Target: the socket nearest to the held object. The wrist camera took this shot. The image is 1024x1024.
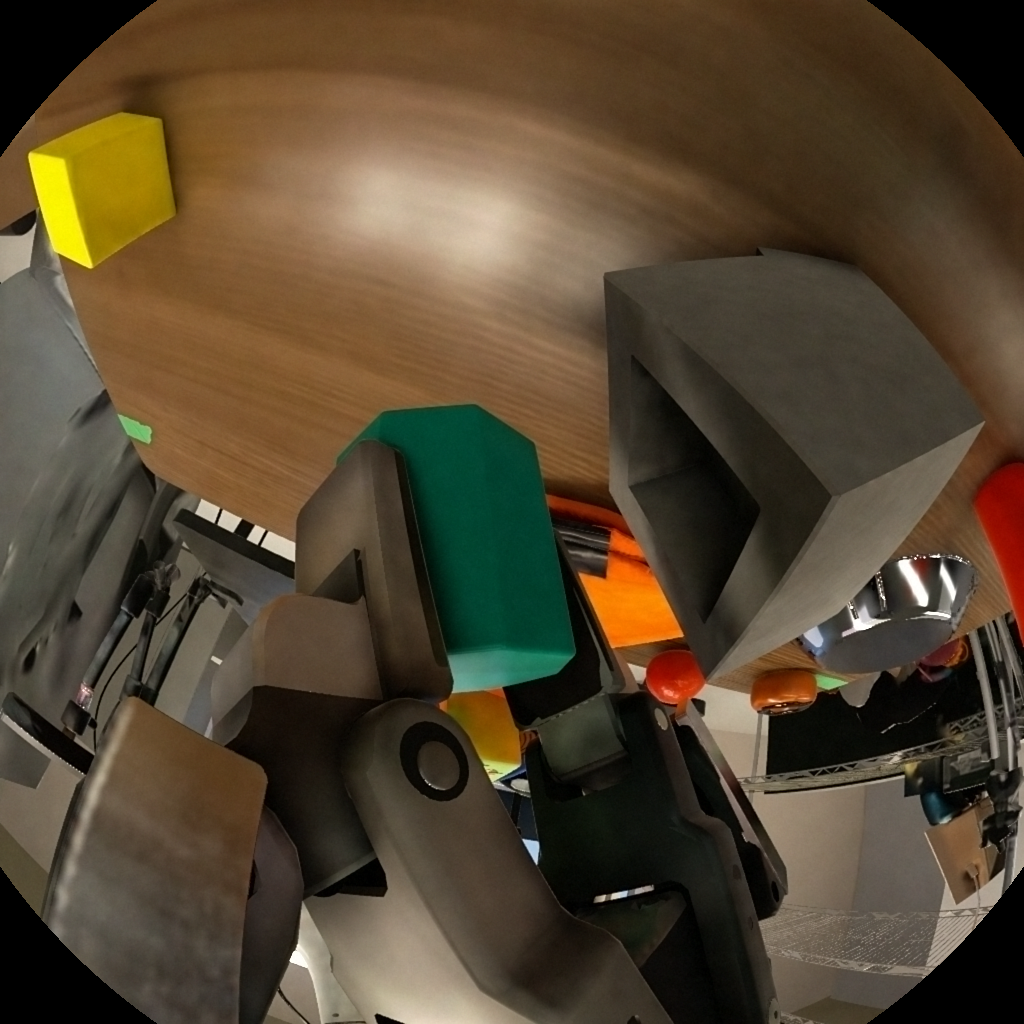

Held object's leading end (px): [548, 555]
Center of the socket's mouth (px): [674, 493]
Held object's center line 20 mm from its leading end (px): [435, 565]
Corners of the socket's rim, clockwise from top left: [631, 352], [761, 508], [704, 625], [627, 485]
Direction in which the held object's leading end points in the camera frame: [0.99, -0.08, 0.12]
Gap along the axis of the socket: 27 mm
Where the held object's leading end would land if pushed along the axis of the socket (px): [680, 510]
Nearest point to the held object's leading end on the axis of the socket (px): [541, 536]
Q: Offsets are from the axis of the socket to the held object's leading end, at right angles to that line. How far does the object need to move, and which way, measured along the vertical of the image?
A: 4 mm toward the top
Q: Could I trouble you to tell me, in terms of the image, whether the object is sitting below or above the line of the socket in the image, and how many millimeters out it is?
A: Below, 4 mm
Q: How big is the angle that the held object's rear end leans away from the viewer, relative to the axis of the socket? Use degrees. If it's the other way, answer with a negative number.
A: -6
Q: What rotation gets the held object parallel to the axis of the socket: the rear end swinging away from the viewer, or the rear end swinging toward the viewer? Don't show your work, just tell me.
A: Away
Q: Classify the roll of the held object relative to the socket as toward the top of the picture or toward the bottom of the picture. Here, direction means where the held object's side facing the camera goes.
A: Down
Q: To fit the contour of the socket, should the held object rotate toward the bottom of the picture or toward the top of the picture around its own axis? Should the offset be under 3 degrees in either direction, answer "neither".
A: Up
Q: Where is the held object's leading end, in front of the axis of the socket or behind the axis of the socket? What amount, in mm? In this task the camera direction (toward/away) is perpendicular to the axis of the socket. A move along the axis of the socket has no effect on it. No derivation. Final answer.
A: 0 mm
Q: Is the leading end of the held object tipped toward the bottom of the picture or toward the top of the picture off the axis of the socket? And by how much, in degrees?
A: Down, 12 degrees
